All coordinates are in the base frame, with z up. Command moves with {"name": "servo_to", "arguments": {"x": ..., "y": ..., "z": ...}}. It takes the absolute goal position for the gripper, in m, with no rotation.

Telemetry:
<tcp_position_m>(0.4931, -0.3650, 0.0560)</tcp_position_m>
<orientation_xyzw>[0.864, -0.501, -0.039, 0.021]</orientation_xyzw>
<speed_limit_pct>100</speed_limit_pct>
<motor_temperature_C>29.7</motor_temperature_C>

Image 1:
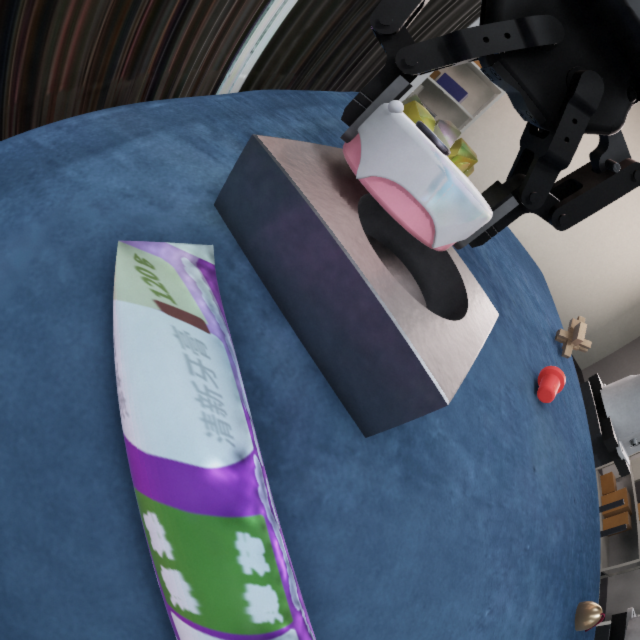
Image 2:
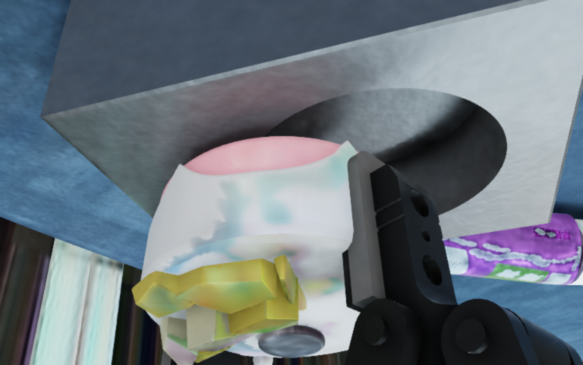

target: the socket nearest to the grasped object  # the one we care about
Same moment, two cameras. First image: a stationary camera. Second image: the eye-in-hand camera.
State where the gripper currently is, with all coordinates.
(0.4931, -0.3650, 0.0560)
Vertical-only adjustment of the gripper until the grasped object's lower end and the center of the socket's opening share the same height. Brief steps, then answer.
Now at (0.4931, -0.3650, 0.0560)
Move by (0.0000, 0.0000, -0.0079)
x: 0.4931 + 0.0000 = 0.4931
y: -0.3650 + 0.0000 = -0.3650
z: 0.0560 - 0.0079 = 0.0481
=> {"name": "servo_to", "arguments": {"x": 0.4931, "y": -0.3650, "z": 0.0481}}
